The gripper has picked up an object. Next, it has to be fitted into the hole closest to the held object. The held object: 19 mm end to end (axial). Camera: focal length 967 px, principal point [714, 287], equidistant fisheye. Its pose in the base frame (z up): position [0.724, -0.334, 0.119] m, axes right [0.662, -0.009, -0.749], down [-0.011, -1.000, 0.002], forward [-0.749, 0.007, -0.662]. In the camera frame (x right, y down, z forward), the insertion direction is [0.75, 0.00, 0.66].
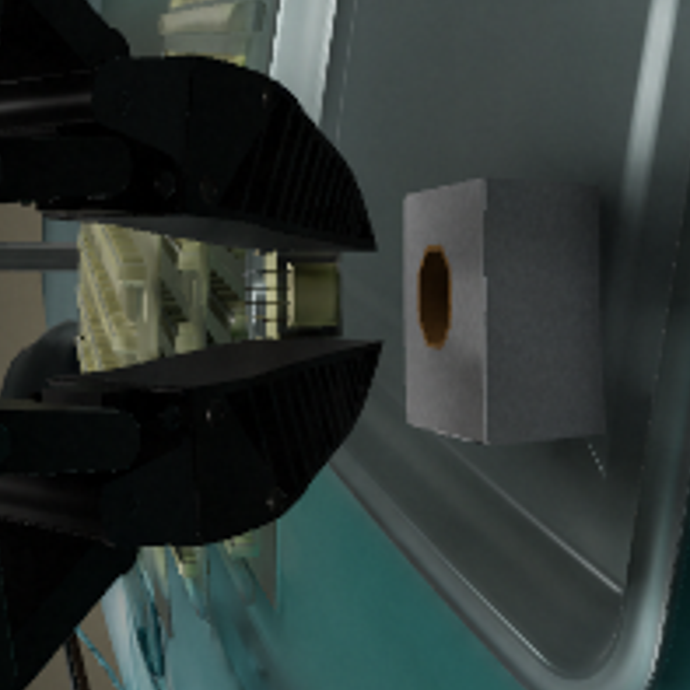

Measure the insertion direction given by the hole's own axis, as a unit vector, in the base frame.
[0.00, 0.00, -1.00]
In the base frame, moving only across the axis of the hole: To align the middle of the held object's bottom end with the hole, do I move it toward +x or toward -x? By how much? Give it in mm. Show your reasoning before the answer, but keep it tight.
Move toward the bottom of the picture ≈ 0.6 mm, along [0.00, -1.00, 0.00]
Move away from the viewer ≈ -1.6 mm, along [-1.00, 0.00, 0.00]
x: 0.6 × 0.0 + -1.6 × -1.0 = 1.6 mm
Final answer: 1.6 mm +x
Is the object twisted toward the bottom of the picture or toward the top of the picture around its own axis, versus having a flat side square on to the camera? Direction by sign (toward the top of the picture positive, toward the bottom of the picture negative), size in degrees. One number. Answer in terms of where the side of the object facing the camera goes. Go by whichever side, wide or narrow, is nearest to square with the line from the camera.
0
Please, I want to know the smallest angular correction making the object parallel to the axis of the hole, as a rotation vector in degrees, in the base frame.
[0, -6, 0]
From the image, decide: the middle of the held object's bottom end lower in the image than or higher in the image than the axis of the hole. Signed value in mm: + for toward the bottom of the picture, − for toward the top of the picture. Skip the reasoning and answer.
-0.6
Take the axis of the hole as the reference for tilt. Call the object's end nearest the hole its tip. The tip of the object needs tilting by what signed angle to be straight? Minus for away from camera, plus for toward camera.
+6°
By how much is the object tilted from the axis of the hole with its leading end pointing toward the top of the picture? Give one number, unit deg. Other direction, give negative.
0
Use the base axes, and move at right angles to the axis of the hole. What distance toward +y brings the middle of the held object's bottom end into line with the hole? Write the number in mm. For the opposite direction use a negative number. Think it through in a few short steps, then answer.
Move toward the bottom of the picture ≈ 0.6 mm, along [0.00, -1.00, 0.00]
Move away from the viewer ≈ -1.6 mm, along [-1.00, 0.00, 0.00]
y: 0.6 × -1.0 + -1.6 × 0.0 = -0.6 mm
Final answer: -0.6
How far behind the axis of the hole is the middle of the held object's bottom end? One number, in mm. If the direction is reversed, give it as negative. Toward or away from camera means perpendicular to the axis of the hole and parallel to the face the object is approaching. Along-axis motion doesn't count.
1.6
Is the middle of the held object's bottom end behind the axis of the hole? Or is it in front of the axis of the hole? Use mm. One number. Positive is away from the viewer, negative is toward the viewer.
1.6
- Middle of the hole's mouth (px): [434, 296]
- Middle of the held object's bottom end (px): [336, 294]
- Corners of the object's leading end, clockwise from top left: [329, 252], [342, 250], [343, 338], [330, 337]
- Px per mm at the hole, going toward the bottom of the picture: 4.7
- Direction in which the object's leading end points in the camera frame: [0.68, -0.01, 0.73]
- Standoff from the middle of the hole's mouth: 21.8 mm
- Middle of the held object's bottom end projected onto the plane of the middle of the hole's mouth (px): [430, 294]
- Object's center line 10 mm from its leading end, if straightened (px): [290, 295]
